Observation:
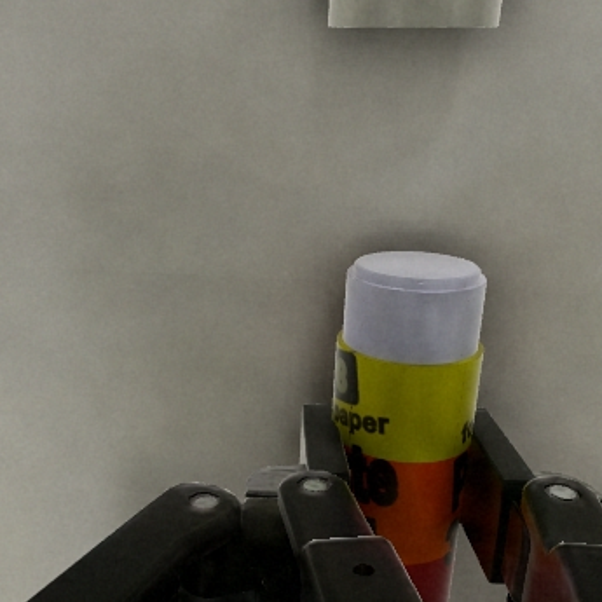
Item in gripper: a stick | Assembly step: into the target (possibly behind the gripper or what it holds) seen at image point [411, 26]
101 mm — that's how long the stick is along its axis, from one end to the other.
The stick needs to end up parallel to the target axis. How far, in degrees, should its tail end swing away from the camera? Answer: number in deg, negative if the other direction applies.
+4
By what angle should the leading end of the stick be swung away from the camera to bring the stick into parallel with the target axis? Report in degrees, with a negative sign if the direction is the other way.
-4
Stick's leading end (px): [416, 263]
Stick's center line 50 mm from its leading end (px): [394, 486]
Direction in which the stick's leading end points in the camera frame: [0.01, -0.93, -0.37]
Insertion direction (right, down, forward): [0.00, -0.90, -0.43]
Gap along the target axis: 42.2 mm
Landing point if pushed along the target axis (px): [441, 26]
